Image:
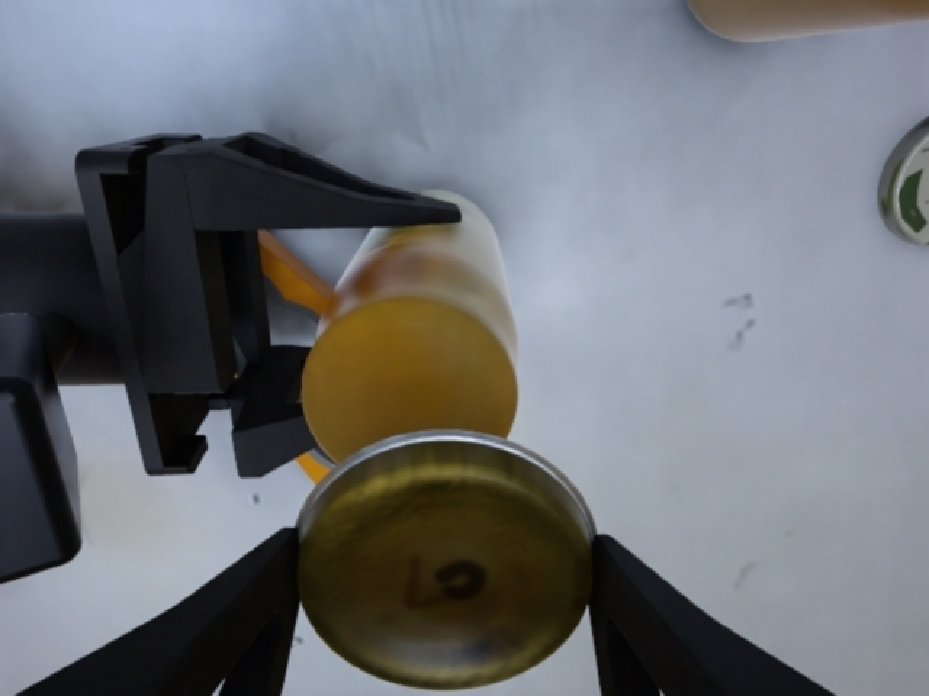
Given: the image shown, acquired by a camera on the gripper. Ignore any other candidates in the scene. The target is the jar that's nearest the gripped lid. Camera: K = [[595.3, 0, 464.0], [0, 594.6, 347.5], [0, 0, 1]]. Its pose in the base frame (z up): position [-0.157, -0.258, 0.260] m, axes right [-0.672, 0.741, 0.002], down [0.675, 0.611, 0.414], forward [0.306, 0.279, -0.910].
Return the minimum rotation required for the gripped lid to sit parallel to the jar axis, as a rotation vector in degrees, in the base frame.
[0, 2, 0]
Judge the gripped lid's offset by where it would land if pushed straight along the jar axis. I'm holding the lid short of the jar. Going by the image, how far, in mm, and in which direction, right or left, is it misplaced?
11 mm, right
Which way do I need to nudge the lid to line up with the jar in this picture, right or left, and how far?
Left, 11 mm
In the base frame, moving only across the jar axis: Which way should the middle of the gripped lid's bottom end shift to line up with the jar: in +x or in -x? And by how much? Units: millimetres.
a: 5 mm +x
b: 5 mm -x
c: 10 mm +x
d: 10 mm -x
b
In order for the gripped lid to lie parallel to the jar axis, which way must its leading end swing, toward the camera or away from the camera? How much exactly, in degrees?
toward, 2°
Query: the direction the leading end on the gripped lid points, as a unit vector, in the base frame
[0.03, 0.01, -1.00]
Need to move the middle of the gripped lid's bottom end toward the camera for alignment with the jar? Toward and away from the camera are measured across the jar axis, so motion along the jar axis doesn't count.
yes
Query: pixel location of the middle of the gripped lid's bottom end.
[446, 554]
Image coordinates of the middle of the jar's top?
[408, 408]
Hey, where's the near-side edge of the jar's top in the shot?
[415, 312]
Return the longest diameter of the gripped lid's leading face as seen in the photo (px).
298 px
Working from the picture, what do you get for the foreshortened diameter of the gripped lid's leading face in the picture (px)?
234 px
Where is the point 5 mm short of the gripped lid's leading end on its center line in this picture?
[445, 572]
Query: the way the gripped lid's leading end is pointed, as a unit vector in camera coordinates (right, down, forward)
[-0.01, -0.39, 0.92]
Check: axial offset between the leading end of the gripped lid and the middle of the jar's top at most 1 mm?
no
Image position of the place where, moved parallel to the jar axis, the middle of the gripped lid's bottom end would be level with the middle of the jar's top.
[449, 462]
